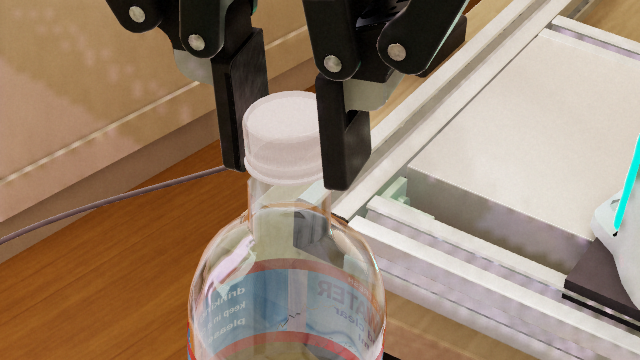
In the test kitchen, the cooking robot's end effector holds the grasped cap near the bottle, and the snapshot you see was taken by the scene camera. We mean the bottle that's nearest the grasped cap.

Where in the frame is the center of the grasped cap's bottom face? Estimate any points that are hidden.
[293, 157]

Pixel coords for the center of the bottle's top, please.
[290, 183]

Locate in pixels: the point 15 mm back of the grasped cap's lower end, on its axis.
[289, 113]

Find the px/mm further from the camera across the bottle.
2.2

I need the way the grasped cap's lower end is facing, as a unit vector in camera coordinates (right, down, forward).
[0.07, 0.81, 0.58]

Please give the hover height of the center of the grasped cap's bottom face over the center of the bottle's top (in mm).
8.6 mm

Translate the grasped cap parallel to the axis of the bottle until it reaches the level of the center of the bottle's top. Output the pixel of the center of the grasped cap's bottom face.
[293, 181]

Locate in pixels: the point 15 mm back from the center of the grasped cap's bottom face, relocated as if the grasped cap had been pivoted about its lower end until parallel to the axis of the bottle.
[294, 115]

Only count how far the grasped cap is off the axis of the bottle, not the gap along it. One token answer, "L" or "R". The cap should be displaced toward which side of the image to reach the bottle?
L

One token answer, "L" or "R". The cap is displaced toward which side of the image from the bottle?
R

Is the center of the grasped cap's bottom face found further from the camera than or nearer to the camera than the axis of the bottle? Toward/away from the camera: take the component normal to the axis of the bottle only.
further

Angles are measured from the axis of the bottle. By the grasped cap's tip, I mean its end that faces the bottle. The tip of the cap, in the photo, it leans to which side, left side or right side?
right

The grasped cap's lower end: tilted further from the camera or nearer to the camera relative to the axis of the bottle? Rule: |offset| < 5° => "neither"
neither

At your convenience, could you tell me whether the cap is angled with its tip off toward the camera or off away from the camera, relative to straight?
Toward
